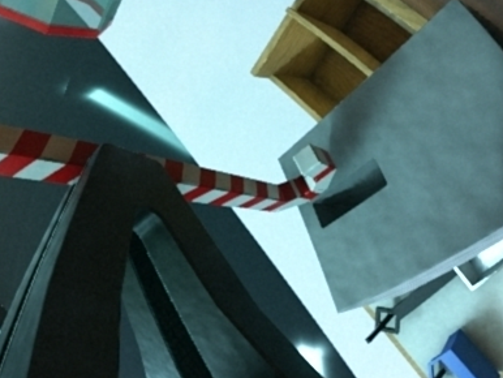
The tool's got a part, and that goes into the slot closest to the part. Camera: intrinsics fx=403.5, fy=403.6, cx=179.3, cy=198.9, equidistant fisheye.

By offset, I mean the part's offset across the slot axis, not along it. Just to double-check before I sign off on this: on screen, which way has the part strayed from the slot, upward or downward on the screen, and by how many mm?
Upward, 1.3 mm

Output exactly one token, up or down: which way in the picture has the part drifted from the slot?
up

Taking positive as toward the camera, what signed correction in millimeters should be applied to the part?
+9.3 mm

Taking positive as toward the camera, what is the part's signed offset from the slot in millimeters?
-9.3 mm

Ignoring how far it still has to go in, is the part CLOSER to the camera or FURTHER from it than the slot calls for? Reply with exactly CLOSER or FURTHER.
FURTHER

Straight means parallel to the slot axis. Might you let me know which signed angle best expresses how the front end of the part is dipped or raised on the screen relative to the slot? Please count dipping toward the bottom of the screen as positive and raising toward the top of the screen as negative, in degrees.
+3.7°

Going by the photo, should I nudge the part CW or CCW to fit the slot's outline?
Nudge it 2.5° CW.

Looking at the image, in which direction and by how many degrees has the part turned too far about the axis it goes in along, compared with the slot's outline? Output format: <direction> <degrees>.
counterclockwise 2.5

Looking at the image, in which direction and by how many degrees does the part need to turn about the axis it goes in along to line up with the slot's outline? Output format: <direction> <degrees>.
clockwise 2.5

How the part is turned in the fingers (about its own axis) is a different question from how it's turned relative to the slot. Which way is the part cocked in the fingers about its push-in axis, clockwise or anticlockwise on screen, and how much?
anticlockwise, 1.8°

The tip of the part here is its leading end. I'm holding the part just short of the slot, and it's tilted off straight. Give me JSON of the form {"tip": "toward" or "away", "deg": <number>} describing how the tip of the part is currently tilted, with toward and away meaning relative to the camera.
{"tip": "away", "deg": 8.6}
